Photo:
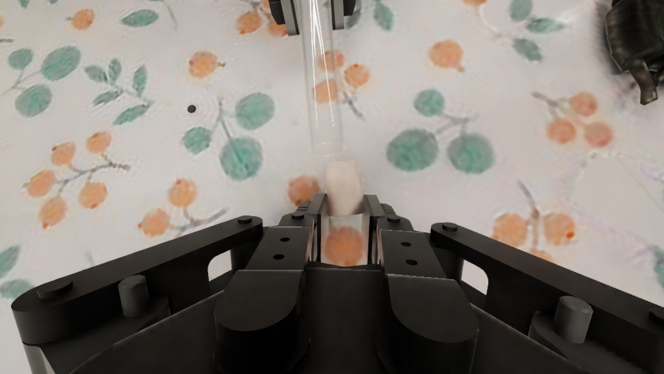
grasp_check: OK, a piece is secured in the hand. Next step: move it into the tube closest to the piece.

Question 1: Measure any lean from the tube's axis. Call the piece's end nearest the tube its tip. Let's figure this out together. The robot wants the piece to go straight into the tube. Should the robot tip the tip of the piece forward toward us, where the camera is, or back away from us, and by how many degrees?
Back away from us, 13 degrees.

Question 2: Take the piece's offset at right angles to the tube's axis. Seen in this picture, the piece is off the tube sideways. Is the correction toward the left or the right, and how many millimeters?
Toward the left, 6.2 mm

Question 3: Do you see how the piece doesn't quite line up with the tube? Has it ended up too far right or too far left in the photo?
It's ended up too far right.

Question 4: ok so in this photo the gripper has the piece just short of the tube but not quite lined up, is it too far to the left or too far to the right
too far to the right
